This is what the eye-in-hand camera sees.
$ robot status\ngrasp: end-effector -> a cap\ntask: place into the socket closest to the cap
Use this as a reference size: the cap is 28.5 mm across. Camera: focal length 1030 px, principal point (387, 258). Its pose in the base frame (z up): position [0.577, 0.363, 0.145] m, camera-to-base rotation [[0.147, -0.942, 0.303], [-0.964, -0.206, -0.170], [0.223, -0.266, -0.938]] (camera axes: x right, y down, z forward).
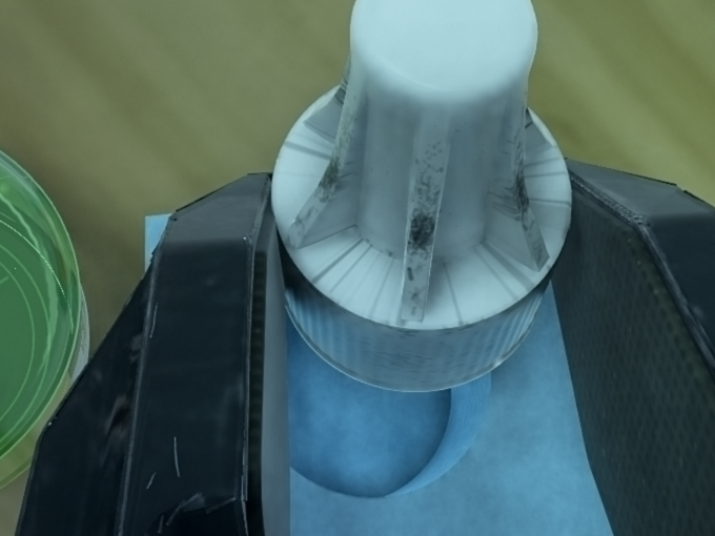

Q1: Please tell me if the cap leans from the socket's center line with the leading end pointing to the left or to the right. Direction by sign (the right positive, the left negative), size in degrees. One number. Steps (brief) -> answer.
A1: Leading end at (412, 264)
30 mm back along its center line: (432, 113)
If it were straight, that would be at (504, 167)
The difference has a component of 67.5 px to the left
At about 11.98 px/mm, that's 67.5 / 11.98 = 5.6 mm
Its back end leans asin(5.6 / 30) = 11° that way, so its leading end points to the right
Final answer: 11
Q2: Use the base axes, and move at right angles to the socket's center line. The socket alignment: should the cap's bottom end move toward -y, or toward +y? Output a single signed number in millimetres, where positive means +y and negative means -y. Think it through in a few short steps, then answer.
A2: Move to the right ≈ -1.5 mm, along [0.15, -0.99, 0.00]
Move toward the bottom of the picture ≈ 9.1 mm, along [-0.99, -0.15, 0.00]
y: -1.5 × -0.99 + 9.1 × -0.15 = 0.1 mm
Final answer: 0.1
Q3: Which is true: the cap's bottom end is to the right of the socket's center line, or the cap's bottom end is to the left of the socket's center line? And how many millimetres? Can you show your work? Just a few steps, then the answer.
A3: Leading end at (412, 264), socket at (371, 369)
Gap along the axis ≈ 13.8 mm
Pushed straight in, it lands at (384, 294)
Its miss has a component of 12.4 px to the right
Scale that way ≈ 8.26 px/mm
Offset = 12.4 / 8.26 = 1.5 mm
Final answer: 1.5 mm right
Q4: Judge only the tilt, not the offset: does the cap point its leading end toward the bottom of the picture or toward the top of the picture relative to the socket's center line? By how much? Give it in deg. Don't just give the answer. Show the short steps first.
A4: Leading end at (412, 264)
30 mm back along its center line: (432, 113)
If it were straight, that would be at (504, 167)
The difference has a component of 51.9 px toward the top of the picture
At about 11.59 px/mm, that's 51.9 / 11.59 = 4.5 mm
Its back end leans asin(4.5 / 30) = 9° that way, so its leading end points toward the bottom of the picture
Final answer: 9° down
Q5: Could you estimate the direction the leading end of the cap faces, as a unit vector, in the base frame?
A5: [-0.12, -0.21, -0.97]
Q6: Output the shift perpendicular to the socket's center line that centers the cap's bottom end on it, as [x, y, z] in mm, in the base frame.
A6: [-9.2, 0.1, 0.0]
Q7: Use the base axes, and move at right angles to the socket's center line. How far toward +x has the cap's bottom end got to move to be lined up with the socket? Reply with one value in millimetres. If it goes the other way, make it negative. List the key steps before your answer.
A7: Move to the right ≈ -1.5 mm, along [0.15, -0.99, 0.00]
Move toward the bottom of the picture ≈ 9.1 mm, along [-0.99, -0.15, 0.00]
x: -1.5 × 0.15 + 9.1 × -0.99 = -9.2 mm
Final answer: -9.2
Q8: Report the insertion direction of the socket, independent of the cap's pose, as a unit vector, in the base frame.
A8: [0.00, 0.00, -1.00]
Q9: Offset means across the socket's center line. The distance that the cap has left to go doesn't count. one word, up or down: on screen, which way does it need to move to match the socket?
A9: down
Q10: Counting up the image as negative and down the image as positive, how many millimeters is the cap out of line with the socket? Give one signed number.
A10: -9.1 mm
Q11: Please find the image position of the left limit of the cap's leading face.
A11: (278, 267)
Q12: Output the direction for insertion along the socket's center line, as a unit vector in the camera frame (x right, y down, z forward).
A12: [-0.22, 0.27, 0.94]
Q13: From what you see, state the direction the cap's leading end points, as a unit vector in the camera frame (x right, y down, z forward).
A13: [-0.03, 0.41, 0.91]
